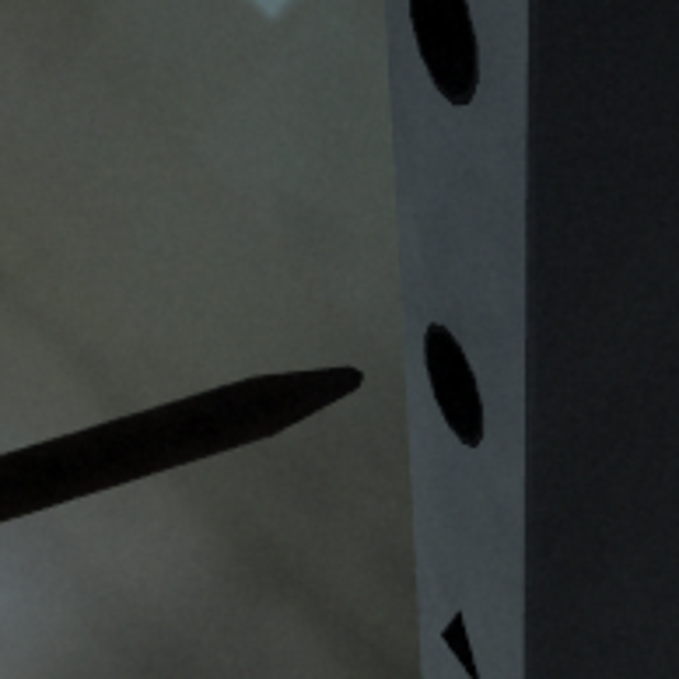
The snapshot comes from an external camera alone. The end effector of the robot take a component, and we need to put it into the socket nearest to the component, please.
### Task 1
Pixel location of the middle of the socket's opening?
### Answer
(453, 385)

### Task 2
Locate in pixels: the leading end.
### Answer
(365, 373)

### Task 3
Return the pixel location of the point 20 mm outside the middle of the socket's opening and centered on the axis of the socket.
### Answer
(226, 470)

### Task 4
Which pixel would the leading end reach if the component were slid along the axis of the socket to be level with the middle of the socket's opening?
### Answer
(437, 347)
